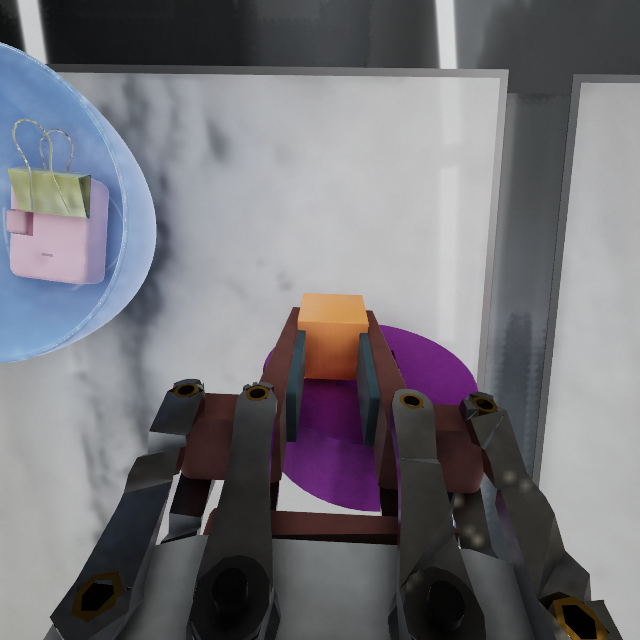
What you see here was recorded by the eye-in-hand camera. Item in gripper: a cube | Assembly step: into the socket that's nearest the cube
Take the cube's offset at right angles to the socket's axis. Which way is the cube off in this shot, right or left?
It's off to the left.
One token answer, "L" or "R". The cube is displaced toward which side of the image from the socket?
L
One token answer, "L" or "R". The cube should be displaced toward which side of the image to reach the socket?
R
